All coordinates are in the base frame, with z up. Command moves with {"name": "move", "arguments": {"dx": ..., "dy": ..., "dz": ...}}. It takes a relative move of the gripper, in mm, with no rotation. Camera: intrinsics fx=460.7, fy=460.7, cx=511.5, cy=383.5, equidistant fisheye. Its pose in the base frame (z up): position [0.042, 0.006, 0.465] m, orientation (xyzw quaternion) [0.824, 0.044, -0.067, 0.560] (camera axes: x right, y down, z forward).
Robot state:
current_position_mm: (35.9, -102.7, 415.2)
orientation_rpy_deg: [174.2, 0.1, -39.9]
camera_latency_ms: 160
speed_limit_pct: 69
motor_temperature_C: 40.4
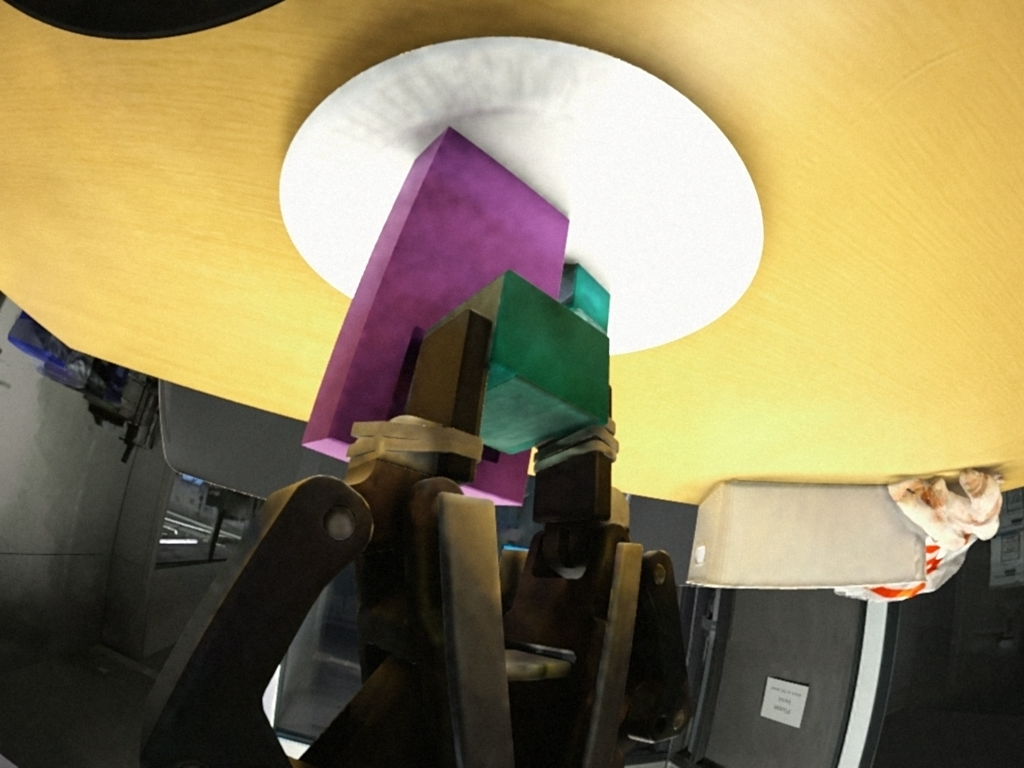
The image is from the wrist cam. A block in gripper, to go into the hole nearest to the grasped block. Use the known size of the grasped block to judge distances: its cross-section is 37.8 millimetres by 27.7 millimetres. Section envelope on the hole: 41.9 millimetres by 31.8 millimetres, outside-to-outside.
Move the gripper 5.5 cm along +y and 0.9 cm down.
{"name": "move", "arguments": {"dx": 0.0, "dy": 55.0, "dz": -9.0}}

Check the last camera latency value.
160 ms
